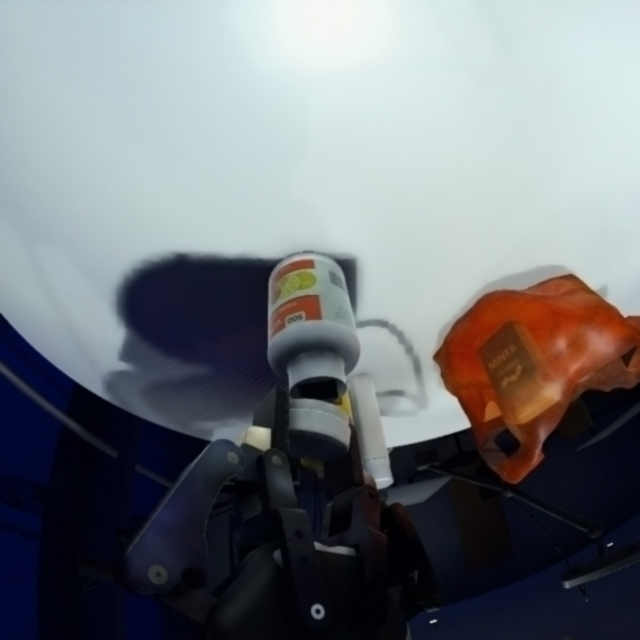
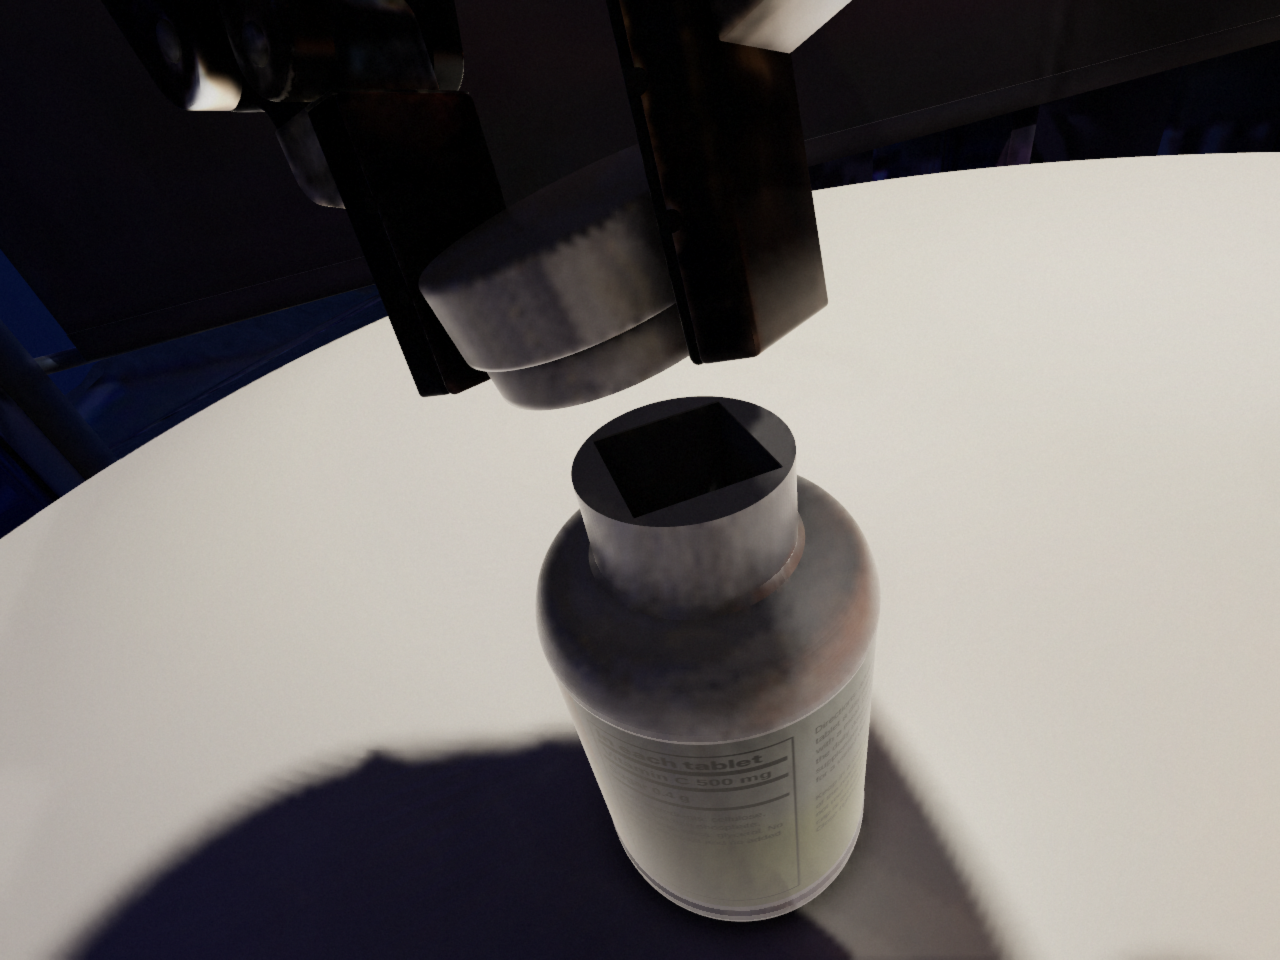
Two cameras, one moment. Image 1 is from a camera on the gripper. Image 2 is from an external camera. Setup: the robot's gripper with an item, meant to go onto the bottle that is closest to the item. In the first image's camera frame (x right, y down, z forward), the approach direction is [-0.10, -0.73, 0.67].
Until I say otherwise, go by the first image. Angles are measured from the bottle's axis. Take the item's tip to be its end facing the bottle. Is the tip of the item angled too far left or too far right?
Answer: Too far right

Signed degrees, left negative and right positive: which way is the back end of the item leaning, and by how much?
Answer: -13°

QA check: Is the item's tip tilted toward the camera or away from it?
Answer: The tip is tilted 3° away from the camera.

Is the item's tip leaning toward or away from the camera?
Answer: It's leaning away from the camera.

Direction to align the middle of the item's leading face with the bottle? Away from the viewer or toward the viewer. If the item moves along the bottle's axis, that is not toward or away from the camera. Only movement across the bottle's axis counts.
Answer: away

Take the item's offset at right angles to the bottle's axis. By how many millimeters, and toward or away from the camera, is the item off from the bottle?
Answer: 6 mm toward the camera.

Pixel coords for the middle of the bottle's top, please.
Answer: x=318, y=391

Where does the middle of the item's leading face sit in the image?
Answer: x=313, y=417

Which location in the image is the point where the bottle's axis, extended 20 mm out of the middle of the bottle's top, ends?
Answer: x=322, y=424

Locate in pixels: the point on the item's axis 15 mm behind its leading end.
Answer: x=308, y=443

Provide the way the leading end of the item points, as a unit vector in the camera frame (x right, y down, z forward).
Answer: [0.14, -0.70, 0.70]

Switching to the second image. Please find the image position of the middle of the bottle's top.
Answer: x=680, y=452

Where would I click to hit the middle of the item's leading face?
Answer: x=621, y=327

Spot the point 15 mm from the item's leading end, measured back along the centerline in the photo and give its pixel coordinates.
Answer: x=569, y=217

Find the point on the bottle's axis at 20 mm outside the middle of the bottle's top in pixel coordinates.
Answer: x=659, y=320

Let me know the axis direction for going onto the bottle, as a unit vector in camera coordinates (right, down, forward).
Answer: [0.17, 0.79, 0.58]

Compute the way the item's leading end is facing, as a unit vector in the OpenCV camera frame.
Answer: [0.40, 0.74, 0.54]

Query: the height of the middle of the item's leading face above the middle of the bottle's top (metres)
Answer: 0.018 m

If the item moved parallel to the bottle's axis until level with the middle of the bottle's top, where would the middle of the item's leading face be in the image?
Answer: x=644, y=440

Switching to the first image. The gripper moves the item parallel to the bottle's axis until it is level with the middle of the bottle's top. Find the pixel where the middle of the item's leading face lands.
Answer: x=310, y=387

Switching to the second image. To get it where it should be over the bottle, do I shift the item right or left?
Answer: right

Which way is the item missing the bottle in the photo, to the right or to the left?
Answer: It's missing it to the left.
